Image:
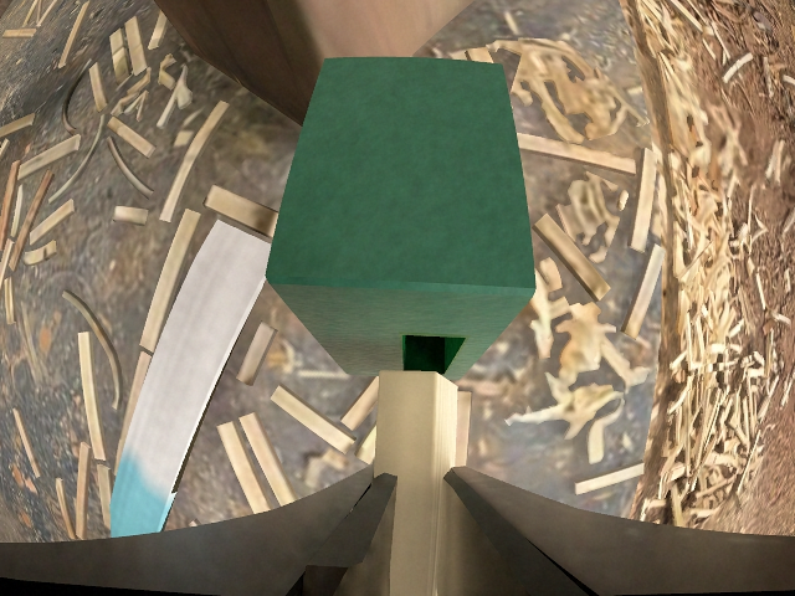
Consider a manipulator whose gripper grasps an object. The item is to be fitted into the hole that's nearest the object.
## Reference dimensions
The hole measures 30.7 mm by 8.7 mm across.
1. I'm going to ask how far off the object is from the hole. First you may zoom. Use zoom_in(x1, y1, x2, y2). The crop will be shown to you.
zoom_in(200, 186, 610, 596)
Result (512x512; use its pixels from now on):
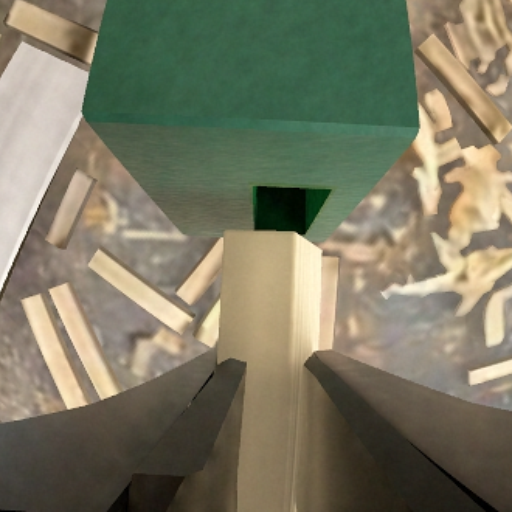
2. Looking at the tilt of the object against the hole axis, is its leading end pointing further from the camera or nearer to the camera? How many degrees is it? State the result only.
4° nearer
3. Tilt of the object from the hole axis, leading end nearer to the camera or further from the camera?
nearer
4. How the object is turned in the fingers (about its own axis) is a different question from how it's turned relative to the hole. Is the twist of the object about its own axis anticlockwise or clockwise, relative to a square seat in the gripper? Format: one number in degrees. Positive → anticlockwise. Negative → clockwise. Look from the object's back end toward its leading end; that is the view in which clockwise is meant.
13
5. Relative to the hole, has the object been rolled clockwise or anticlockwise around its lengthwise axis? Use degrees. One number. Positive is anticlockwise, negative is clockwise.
13
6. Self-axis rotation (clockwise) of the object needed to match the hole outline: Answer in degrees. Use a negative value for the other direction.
13
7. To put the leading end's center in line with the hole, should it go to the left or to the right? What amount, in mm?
0.1 mm right
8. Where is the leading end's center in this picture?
(282, 241)
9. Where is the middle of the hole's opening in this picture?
(284, 216)
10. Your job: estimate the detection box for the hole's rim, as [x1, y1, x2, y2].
[252, 185, 332, 235]
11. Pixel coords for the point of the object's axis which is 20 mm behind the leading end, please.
(276, 385)
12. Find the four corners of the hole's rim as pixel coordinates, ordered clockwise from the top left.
(252, 185), (332, 189), (304, 235), (253, 232)
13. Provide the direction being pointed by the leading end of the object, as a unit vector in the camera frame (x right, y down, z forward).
[0.05, -0.96, 0.28]
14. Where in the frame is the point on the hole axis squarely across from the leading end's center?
(283, 241)
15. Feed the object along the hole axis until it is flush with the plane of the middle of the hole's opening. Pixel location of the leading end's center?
(284, 215)
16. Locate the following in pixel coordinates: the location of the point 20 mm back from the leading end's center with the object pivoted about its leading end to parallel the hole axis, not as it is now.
(275, 387)
